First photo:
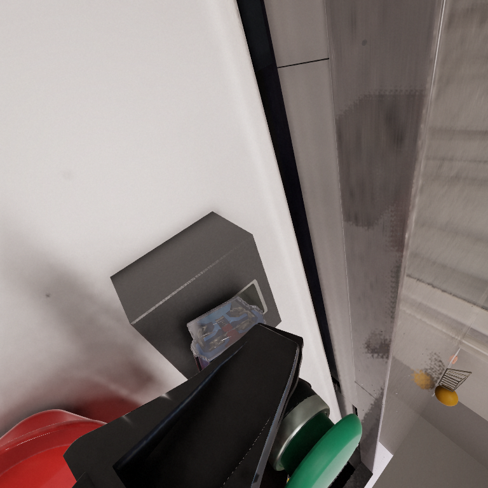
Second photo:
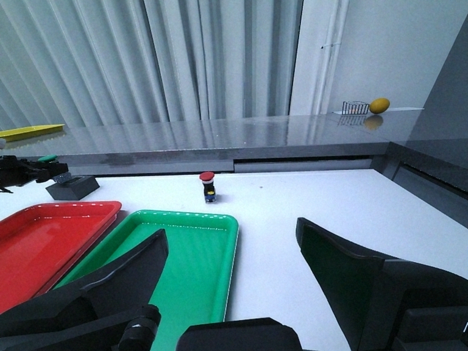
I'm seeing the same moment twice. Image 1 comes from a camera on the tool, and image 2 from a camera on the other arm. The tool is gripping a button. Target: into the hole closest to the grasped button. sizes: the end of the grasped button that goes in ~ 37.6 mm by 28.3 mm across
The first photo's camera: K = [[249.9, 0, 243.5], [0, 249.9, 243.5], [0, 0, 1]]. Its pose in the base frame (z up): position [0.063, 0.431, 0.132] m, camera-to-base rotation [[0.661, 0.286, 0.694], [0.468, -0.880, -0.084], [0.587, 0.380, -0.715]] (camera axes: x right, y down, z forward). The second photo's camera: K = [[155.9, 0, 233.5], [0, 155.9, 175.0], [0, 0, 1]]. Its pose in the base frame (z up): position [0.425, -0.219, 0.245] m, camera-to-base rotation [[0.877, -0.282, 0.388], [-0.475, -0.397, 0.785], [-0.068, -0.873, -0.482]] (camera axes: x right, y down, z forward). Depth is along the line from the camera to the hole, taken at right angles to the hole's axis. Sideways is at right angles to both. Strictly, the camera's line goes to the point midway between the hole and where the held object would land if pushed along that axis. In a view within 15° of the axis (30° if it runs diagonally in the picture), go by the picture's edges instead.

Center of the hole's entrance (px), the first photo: (235, 318)
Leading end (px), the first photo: (217, 326)
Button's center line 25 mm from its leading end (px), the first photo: (243, 360)
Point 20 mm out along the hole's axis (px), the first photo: (256, 339)
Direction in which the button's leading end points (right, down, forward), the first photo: [-0.57, -0.39, 0.72]
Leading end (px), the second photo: (63, 180)
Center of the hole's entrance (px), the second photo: (73, 180)
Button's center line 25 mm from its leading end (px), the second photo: (58, 173)
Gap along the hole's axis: 6.7 mm
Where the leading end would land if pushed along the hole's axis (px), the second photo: (65, 182)
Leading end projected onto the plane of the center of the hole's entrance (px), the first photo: (211, 319)
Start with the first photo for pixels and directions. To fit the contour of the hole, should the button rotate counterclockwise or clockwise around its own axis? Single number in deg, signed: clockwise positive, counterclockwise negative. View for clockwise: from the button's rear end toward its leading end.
-13
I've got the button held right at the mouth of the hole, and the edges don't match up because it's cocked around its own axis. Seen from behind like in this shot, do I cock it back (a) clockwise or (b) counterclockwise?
b
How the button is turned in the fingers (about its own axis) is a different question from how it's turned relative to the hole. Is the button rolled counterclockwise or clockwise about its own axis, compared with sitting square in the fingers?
Clockwise
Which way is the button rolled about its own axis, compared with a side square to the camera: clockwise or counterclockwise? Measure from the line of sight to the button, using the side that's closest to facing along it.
Clockwise
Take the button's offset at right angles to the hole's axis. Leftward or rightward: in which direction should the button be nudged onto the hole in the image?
Rightward
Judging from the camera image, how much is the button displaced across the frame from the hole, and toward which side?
10.8 mm toward the left
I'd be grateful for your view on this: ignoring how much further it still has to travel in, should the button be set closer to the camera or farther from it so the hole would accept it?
farther
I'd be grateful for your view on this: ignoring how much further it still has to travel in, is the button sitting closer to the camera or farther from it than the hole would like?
closer
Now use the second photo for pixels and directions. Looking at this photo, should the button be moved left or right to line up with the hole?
It should be moved right.
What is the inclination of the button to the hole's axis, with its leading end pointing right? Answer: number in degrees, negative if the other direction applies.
1
